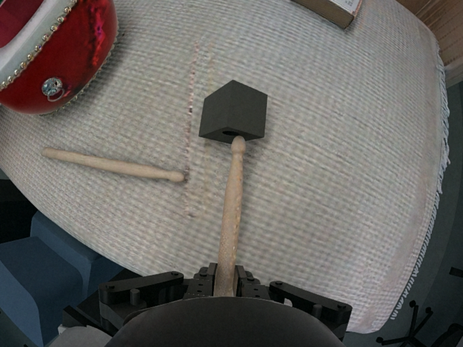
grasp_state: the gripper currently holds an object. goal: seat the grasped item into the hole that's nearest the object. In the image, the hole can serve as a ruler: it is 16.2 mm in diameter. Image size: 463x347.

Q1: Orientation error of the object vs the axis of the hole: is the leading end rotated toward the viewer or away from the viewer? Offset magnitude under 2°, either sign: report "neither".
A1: Away

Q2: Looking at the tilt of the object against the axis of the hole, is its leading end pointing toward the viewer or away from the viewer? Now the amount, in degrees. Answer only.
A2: 7° away

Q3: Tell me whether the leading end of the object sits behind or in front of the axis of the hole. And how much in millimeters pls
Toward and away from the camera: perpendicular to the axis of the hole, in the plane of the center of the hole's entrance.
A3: Hard to tell from this view: probably between 10 mm in front and 5 mm behind. I'd look again from closer, or from another side.
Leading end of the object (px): (239, 136)
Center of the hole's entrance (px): (231, 133)
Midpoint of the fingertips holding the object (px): (225, 277)
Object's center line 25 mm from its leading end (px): (237, 162)
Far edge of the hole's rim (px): (230, 135)
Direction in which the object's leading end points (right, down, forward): [0.10, -0.98, 0.18]
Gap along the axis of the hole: 1 mm
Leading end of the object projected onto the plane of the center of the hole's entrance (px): (239, 135)
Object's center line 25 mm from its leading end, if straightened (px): (236, 162)
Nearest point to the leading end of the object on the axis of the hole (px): (230, 134)
